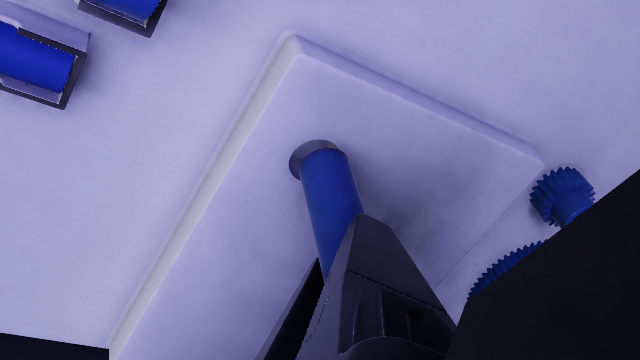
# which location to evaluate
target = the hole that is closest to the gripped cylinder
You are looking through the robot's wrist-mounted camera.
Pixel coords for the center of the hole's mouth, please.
(315, 161)
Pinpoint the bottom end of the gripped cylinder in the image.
(323, 165)
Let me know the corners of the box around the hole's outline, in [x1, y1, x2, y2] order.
[289, 140, 340, 182]
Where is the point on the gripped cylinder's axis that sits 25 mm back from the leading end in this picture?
(340, 226)
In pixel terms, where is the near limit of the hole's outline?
(307, 141)
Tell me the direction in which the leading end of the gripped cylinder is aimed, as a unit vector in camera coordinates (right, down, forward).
[-0.18, -0.71, 0.68]
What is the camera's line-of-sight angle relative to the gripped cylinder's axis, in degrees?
46°
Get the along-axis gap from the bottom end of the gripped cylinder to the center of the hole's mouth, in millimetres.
3 mm
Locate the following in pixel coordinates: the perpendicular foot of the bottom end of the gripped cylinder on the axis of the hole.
(317, 166)
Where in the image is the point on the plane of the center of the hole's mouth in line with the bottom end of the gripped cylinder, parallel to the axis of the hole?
(321, 160)
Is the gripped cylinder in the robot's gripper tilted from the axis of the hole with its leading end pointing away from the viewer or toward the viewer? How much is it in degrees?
Toward, 6°
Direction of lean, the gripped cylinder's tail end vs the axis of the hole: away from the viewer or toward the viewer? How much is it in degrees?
Away, 6°
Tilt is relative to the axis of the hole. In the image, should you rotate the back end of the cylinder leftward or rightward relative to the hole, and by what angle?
Rightward, 4°
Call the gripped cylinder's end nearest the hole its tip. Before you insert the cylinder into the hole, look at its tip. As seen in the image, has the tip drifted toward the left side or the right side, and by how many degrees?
The right side, 4 degrees
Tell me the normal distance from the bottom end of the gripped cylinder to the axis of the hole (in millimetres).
2 mm
